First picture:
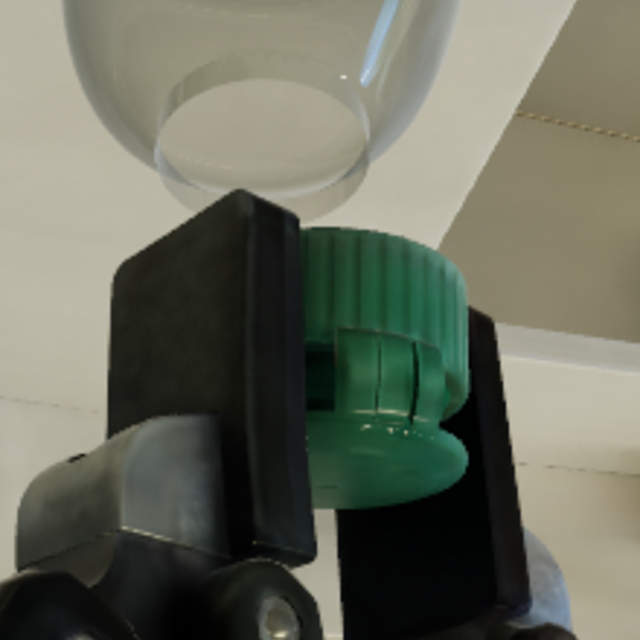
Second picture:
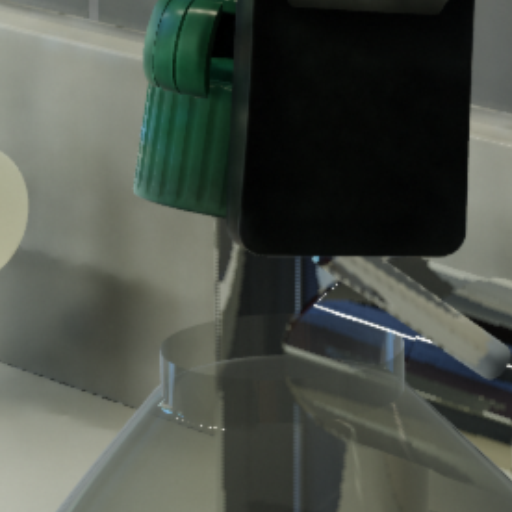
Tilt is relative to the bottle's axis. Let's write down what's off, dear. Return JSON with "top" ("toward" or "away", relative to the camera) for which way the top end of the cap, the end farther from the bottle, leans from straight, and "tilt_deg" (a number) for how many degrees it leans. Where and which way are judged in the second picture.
{"top": "away", "tilt_deg": 7.8}

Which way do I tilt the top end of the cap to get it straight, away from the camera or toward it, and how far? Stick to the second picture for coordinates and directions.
Toward the camera, 7.8 degrees

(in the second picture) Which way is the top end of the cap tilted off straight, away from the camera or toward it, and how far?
Away from the camera, 7.8 degrees

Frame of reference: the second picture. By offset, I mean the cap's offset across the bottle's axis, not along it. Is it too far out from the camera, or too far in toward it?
Too far out from the camera, 13.0 mm.

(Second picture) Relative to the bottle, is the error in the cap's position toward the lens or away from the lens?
Away from the lens

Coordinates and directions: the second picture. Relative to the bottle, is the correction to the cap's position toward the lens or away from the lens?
Toward the lens

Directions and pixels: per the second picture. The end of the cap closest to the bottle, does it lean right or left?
It leans left.

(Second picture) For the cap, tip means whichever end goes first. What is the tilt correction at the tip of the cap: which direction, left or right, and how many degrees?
Right, 8.8°
